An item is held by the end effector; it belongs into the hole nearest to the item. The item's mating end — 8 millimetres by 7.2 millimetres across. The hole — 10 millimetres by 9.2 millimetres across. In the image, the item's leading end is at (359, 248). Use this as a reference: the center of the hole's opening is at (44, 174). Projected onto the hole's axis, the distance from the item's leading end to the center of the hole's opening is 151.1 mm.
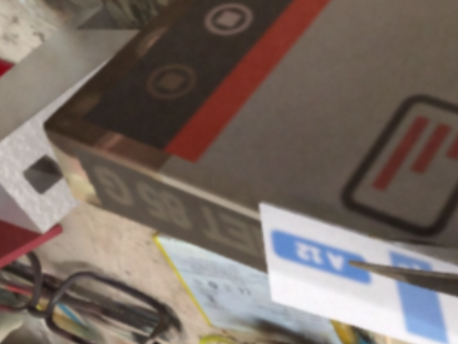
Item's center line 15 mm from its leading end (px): (406, 259)
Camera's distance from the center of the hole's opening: 34.5 cm
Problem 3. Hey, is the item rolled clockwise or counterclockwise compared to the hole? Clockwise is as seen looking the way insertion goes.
Counterclockwise
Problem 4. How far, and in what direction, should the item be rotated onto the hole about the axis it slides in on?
6.6 degrees clockwise
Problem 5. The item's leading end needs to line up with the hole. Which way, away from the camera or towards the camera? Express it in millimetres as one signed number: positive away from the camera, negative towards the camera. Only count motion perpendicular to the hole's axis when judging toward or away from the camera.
-3.8
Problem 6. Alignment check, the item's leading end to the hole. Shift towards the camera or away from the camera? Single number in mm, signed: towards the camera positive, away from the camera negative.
3.8
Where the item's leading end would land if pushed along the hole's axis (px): (56, 175)
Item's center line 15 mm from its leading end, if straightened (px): (406, 260)
